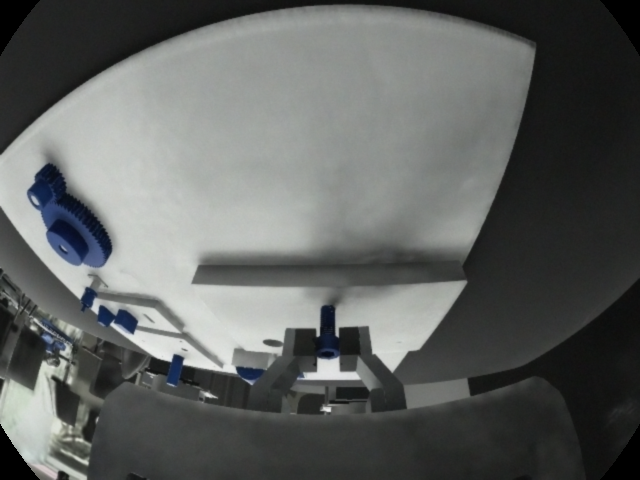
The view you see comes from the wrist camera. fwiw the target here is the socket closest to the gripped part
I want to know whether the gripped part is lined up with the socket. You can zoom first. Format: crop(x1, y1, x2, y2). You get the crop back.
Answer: crop(270, 270, 370, 370)
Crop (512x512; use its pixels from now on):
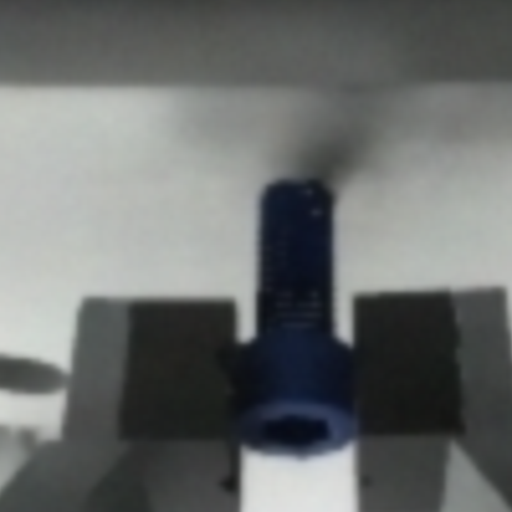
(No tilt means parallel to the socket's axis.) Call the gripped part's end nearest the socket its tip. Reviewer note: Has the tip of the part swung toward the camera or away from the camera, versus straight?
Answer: The tip has swung 9° away from the camera.
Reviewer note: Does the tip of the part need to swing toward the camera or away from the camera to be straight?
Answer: The tip needs to swing 9° toward the camera.
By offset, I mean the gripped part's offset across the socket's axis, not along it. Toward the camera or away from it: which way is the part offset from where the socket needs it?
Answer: Toward
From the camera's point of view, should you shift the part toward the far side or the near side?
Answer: The far side
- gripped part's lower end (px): (295, 200)
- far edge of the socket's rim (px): (299, 217)
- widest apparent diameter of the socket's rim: 81 px
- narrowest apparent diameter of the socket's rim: 38 px
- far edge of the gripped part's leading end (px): (295, 222)
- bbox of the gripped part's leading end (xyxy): [258, 177, 333, 222]
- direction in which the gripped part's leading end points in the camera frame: [0.02, -0.60, 0.80]
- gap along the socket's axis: 1.5 mm
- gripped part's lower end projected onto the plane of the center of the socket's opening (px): (296, 187)
